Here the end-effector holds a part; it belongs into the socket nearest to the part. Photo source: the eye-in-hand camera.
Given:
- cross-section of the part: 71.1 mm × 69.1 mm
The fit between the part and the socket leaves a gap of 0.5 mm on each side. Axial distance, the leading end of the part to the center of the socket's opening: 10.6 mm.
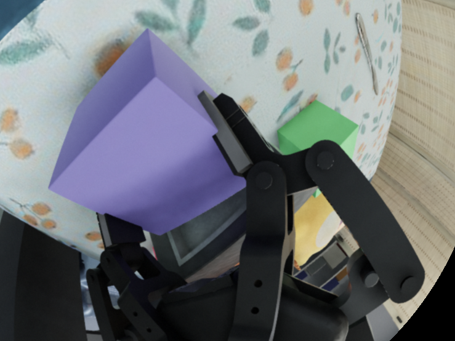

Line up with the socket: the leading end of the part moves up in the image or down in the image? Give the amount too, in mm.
down, 12 mm

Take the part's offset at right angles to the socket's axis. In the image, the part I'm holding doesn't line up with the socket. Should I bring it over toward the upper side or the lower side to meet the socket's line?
lower

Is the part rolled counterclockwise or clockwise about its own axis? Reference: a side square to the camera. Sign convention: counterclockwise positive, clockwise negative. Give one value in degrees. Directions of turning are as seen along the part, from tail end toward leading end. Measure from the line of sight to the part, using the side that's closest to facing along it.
-29

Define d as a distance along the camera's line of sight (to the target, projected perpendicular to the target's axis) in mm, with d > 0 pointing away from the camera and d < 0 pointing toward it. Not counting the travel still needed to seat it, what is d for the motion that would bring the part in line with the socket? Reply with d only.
2

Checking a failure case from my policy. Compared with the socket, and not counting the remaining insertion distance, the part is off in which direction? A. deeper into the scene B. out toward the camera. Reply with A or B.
B

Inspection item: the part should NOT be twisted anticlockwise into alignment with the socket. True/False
False

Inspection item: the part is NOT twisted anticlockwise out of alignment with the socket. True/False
True

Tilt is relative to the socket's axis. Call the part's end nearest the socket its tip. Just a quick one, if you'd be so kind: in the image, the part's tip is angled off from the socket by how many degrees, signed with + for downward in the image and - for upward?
+8°

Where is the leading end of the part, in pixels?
(194, 163)

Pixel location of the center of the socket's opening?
(197, 185)

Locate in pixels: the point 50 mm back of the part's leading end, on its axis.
(132, 121)

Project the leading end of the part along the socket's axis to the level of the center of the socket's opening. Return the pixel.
(206, 168)

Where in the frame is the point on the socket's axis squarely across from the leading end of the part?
(185, 181)

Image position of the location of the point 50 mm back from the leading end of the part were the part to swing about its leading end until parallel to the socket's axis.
(125, 133)

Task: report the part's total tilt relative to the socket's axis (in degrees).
8 degrees
